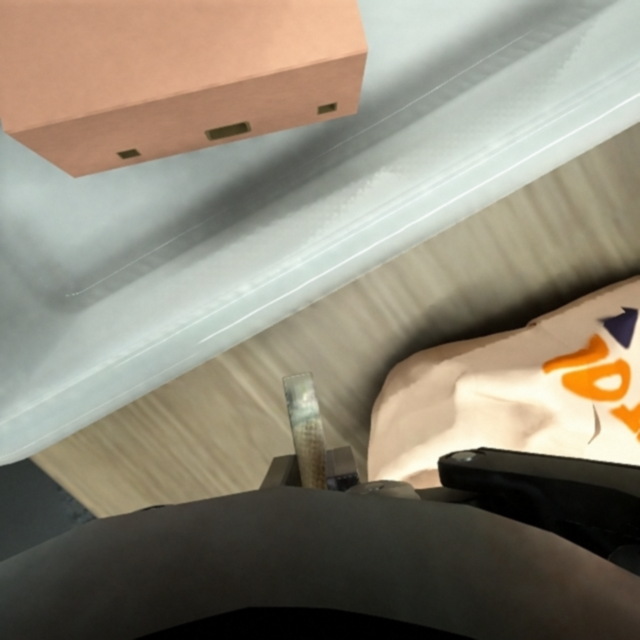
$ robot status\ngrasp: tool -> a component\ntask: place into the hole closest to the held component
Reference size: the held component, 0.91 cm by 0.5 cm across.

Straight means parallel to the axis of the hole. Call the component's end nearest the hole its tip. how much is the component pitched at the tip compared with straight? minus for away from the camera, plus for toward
-8°
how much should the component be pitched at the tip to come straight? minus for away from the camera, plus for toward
+8°
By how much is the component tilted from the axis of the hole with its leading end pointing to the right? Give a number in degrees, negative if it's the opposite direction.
3
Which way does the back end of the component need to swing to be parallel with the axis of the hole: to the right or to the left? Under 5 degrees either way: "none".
none
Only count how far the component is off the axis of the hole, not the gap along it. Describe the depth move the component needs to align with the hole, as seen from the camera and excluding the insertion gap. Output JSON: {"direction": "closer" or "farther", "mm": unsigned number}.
{"direction": "closer", "mm": 1.8}
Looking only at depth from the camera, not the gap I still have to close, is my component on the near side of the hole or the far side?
It's on the far side.
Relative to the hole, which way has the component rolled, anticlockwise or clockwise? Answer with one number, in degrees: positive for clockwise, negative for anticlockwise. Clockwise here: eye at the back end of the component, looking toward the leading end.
1
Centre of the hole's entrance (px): [228, 131]
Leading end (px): [297, 374]
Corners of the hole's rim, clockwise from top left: [207, 131], [245, 122], [248, 131], [212, 139]
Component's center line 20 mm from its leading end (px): [309, 441]
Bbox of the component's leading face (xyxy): [281, 371, 312, 378]
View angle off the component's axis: 85 degrees
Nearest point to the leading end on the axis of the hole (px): [285, 377]
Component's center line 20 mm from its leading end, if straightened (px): [312, 439]
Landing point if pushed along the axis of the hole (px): [240, 131]
